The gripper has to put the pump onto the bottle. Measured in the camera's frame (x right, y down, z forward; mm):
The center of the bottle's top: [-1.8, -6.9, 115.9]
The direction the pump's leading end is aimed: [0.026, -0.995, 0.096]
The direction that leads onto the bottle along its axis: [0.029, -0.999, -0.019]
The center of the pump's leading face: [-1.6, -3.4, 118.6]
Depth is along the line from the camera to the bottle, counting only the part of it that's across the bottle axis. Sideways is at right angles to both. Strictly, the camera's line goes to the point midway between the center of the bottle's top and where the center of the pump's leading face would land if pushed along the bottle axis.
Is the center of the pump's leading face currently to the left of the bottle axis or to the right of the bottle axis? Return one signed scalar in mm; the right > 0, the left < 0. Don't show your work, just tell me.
+0.3

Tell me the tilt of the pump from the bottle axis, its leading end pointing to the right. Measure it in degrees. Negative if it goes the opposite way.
0

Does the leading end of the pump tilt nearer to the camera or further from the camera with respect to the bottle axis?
further

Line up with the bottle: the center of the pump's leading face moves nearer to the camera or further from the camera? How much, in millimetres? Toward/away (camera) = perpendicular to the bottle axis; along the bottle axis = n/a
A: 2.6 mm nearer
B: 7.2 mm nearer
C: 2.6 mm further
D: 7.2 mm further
A
